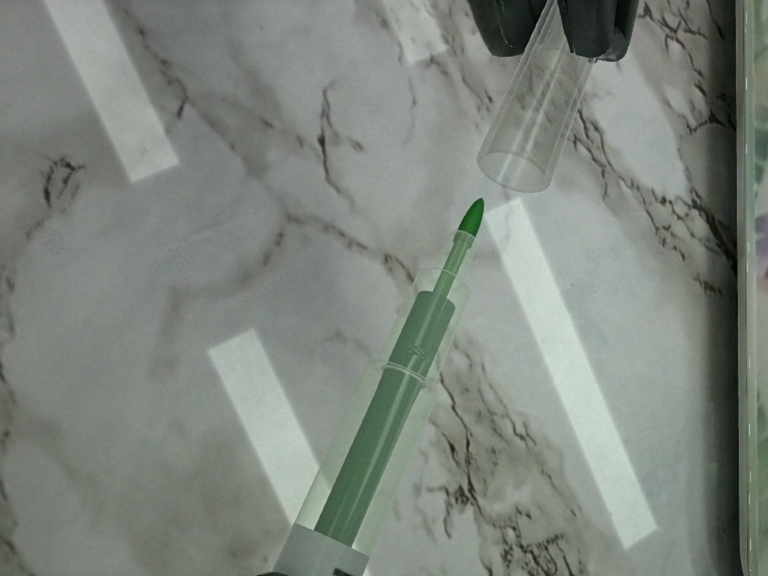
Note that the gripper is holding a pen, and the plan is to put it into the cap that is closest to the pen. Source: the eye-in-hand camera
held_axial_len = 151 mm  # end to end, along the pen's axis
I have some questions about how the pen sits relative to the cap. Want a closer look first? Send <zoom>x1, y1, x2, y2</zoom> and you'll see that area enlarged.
<zoom>330, 150, 560, 380</zoom>
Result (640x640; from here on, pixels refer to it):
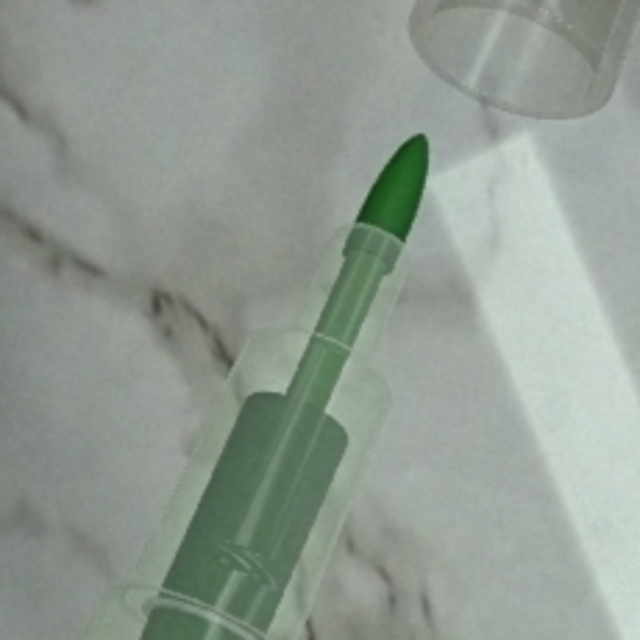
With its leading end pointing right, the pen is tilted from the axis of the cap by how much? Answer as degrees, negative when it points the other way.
1
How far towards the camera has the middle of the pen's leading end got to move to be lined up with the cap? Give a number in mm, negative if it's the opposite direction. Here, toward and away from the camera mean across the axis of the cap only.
2.0
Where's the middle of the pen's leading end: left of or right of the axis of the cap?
left
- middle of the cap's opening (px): (508,60)
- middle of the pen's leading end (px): (422,134)
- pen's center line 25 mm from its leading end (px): (221,591)
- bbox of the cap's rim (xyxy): [425, 7, 592, 109]
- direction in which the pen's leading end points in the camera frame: [0.40, -0.86, 0.32]
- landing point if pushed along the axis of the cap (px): (454,59)
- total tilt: 1°
